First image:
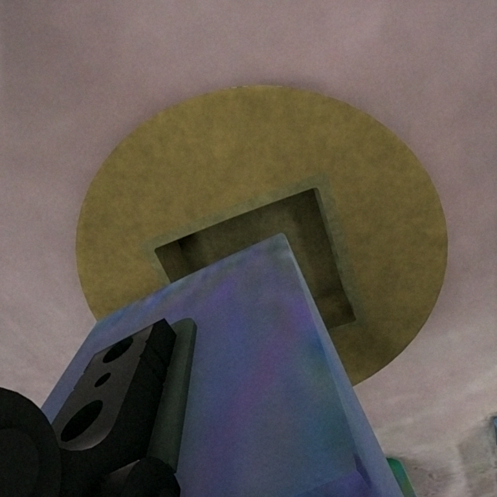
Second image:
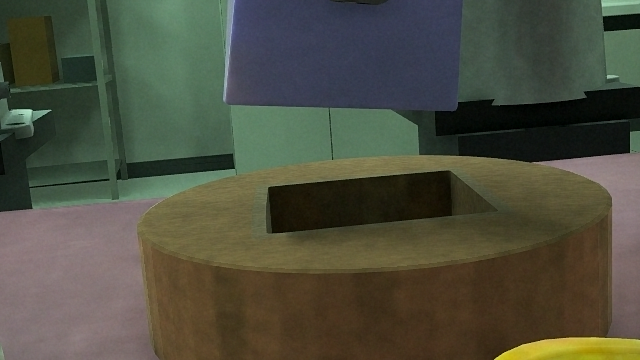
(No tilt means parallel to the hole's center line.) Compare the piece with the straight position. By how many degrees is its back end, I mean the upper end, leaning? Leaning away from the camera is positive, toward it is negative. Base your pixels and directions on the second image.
+6°
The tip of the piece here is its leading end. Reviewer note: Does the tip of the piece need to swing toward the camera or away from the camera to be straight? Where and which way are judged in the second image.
The tip needs to swing 6° away from the camera.
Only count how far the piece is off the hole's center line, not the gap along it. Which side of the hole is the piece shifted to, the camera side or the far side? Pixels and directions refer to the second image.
The camera side, 3.1 mm.
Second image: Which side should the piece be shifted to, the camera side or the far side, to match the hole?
The far side, 3.1 mm.
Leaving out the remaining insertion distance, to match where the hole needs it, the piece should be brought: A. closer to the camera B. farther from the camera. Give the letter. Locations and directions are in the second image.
B
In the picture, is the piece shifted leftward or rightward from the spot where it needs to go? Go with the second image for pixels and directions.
It's shifted leftward.
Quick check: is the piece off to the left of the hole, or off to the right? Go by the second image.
It's off to the left.
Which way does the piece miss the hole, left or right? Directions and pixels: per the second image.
left
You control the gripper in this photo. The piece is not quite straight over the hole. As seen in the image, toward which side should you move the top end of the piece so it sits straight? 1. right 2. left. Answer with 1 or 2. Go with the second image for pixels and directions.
2
